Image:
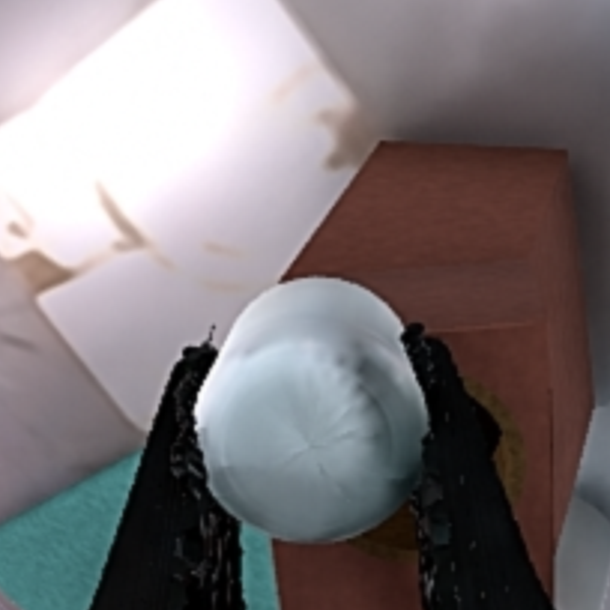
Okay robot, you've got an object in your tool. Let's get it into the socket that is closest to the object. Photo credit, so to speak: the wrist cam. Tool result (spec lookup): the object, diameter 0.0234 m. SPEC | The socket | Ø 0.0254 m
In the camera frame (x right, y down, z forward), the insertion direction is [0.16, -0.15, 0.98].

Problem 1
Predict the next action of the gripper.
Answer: Swing the object's tail end 4° to the left and 6° further from the camera, pivoting on its leading end. Shift the object 14 mm to the right and 14 mm further from the camera. Then guide it straight in.
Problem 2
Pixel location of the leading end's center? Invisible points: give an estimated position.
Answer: (318,371)
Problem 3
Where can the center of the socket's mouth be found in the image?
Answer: (414,468)
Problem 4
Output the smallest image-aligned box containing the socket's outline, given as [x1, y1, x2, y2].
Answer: [319, 380, 509, 549]
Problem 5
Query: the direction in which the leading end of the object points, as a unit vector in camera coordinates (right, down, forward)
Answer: [0.07, -0.06, 1.00]
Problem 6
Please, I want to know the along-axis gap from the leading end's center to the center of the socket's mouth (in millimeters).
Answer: 7
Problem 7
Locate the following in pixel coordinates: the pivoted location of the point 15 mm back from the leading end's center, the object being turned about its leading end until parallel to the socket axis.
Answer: (301,419)
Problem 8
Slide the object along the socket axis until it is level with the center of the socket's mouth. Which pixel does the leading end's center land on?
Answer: (324,351)
